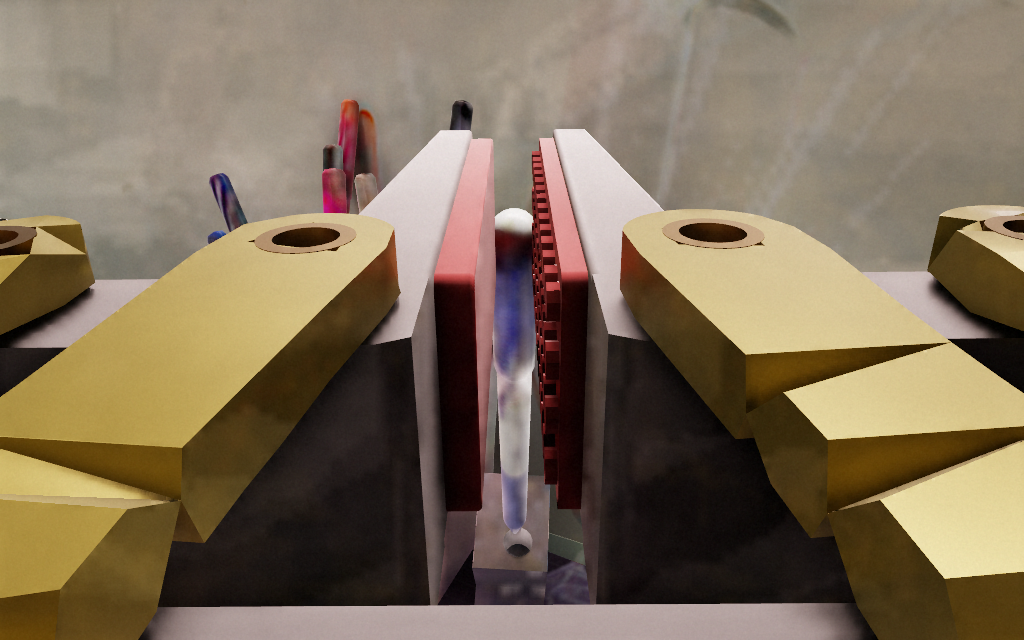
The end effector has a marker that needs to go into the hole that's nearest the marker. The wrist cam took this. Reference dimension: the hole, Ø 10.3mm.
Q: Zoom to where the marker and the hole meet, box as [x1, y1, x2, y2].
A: [460, 490, 590, 620]
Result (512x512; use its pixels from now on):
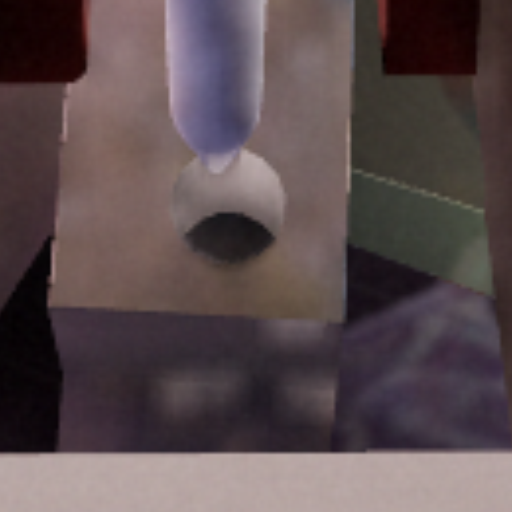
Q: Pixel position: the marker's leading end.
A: [216, 163]
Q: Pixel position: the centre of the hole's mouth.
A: [227, 205]
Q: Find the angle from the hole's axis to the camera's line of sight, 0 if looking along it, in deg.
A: 15.1
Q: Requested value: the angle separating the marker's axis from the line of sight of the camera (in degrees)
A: 16.7
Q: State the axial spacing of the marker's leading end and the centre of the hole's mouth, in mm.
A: 31
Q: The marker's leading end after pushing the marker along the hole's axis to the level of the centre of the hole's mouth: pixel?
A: [218, 260]
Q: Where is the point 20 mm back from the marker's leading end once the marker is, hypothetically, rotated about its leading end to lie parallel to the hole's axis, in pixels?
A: [213, 87]
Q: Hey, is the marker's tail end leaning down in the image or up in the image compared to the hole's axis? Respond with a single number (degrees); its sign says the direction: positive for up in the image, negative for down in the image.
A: 0.9
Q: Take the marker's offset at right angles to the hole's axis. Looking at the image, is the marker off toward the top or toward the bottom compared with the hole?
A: It's off toward the bottom of the image.
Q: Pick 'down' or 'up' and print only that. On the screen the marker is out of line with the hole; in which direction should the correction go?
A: up
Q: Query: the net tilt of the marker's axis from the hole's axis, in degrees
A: 1.0
